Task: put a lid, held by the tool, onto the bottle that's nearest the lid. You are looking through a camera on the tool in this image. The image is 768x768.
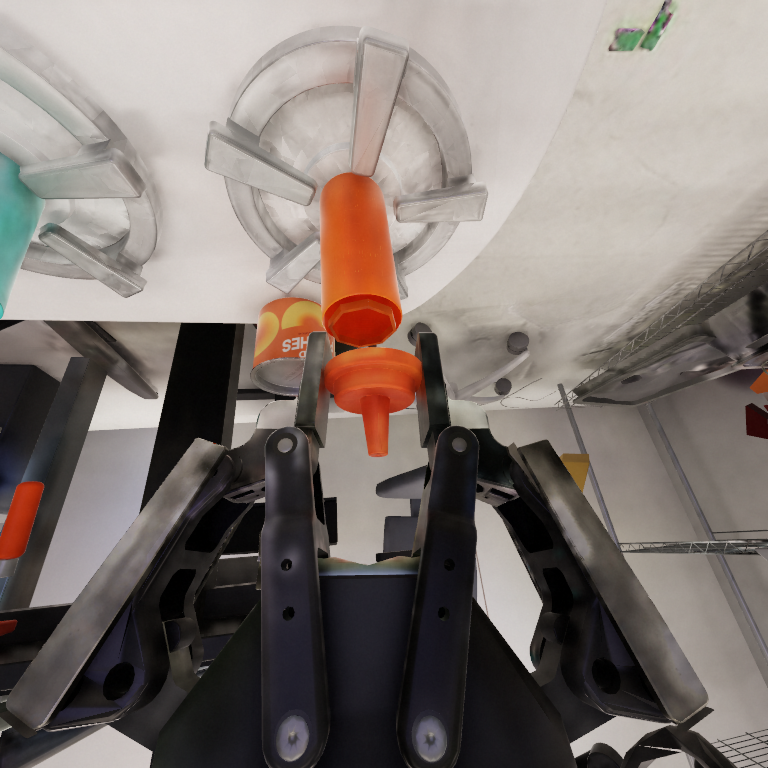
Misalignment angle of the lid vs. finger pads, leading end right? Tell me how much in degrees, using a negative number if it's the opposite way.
-1
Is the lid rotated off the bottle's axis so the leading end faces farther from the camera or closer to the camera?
Closer
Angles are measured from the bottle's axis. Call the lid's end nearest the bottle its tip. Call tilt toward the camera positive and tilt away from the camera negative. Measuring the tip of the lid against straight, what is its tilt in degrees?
+3°
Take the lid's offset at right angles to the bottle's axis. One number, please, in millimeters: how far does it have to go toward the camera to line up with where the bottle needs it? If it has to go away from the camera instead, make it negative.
-12.6 mm
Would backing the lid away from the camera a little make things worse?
No
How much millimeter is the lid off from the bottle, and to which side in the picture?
3.0 mm to the right
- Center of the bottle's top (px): (363, 328)
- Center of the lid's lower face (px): (374, 371)
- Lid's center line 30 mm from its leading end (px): (375, 454)
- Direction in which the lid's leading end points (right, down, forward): [-0.02, -0.92, 0.40]
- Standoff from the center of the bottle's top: 28.3 mm
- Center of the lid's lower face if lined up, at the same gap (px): (367, 387)
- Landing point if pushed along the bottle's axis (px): (369, 309)
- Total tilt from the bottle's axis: 5°
